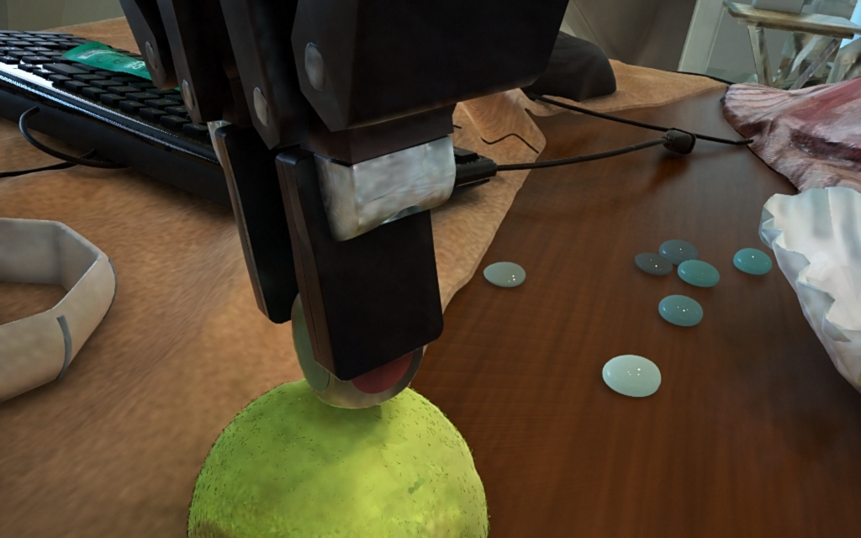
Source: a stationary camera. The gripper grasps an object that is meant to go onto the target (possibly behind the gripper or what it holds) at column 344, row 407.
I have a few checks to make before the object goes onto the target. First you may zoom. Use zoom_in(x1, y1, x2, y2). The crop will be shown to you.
zoom_in(260, 280, 470, 490)
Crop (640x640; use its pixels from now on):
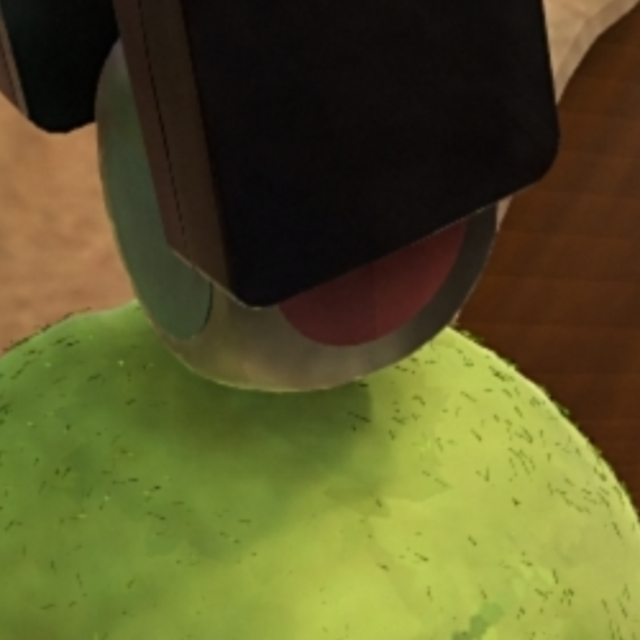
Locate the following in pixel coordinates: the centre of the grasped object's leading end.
x=297, y=306
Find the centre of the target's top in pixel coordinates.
x=257, y=387
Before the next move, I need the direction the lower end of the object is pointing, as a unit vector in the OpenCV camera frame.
[0.04, 0.93, 0.37]
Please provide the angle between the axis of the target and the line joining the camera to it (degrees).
49°
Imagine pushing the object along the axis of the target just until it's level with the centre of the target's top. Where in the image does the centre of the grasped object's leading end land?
x=293, y=386
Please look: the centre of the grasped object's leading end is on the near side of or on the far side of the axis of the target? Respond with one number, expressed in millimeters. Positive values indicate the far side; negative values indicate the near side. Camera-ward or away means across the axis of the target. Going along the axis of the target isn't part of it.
0.2
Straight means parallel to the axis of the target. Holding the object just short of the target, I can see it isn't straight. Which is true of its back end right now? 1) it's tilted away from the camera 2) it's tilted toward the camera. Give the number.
1
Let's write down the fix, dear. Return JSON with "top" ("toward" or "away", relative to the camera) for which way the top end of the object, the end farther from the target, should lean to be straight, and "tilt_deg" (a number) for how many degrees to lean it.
{"top": "toward", "tilt_deg": 8}
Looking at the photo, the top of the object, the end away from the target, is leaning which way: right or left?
left
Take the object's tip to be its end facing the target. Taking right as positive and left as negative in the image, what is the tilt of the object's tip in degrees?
7°
